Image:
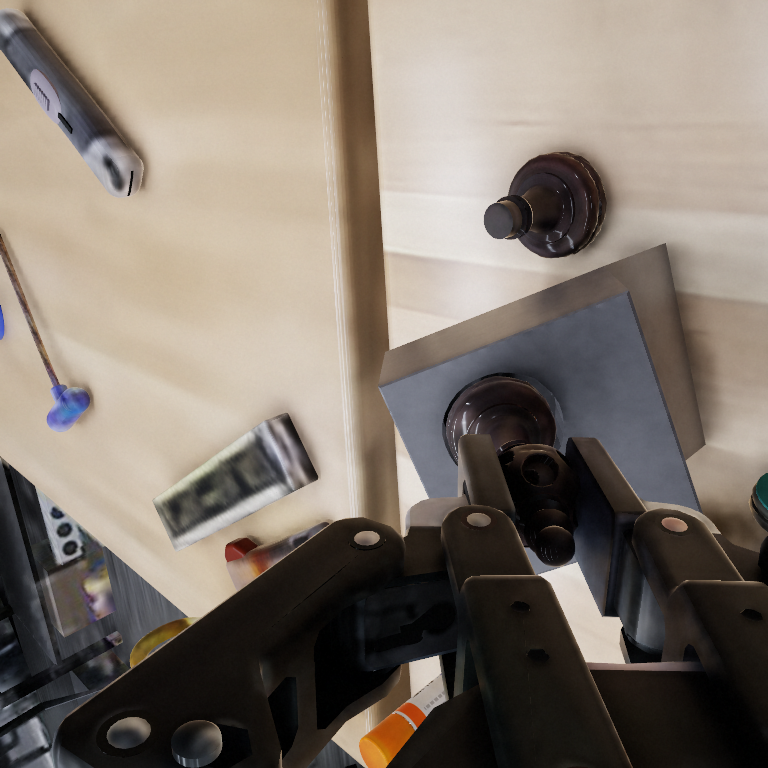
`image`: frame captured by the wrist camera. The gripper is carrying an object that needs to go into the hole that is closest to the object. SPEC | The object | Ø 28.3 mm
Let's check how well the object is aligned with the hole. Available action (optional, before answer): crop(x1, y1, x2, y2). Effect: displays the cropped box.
crop(290, 340, 680, 730)
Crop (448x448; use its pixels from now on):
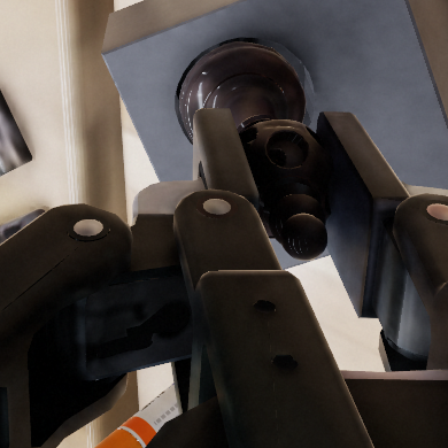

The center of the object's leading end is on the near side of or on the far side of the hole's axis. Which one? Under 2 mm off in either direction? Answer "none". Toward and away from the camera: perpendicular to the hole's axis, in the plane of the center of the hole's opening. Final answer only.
Near side

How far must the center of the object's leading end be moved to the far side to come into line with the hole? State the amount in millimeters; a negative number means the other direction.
3.3

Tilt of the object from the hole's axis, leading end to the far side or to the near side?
Far side

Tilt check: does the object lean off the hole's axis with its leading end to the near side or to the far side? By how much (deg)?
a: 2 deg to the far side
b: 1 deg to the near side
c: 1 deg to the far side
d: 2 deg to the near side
a

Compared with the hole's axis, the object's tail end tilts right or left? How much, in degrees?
6 deg right

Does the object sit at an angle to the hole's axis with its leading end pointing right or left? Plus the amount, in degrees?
6 deg left

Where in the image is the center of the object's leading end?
(239, 98)

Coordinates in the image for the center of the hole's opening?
(244, 102)

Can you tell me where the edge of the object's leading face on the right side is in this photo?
(299, 84)

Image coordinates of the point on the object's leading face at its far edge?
(251, 153)

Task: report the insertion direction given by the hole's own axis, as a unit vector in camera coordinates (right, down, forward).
[0.06, -0.34, 0.94]

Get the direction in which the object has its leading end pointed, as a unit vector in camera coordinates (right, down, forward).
[-0.03, -0.28, 0.96]

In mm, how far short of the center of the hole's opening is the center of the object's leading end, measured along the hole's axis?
4.6 mm

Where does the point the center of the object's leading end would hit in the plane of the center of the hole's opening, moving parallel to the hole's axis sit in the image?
(237, 90)
